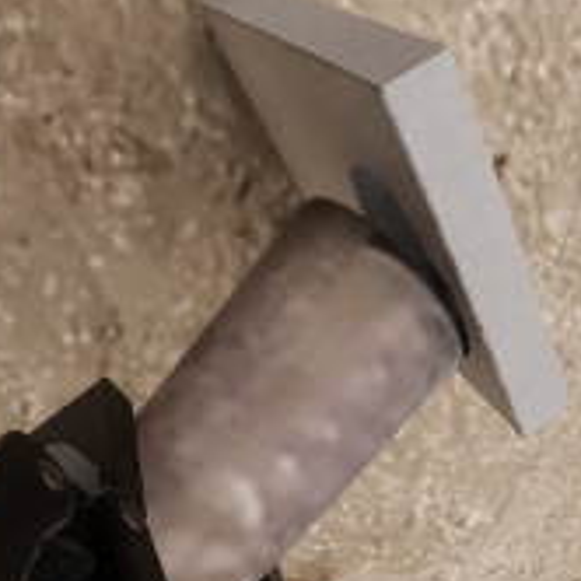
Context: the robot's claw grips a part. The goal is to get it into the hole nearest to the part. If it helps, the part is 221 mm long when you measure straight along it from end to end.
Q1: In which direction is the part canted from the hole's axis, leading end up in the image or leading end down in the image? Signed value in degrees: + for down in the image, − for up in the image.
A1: -15
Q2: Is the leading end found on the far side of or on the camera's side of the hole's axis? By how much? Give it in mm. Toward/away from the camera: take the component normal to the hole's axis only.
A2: Hard to tell from this view: somewhere between 7 mm to the camera's side and 9 mm to the far side. I'd look again from closer, or from another side.
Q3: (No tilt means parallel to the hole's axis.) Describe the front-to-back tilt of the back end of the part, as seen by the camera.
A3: Leaning toward the camera
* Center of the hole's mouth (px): (409, 263)
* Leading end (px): (381, 285)
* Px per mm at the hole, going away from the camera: 0.9
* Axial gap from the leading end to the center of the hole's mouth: 9 mm
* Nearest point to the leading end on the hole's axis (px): (377, 284)
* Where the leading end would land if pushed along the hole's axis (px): (414, 263)
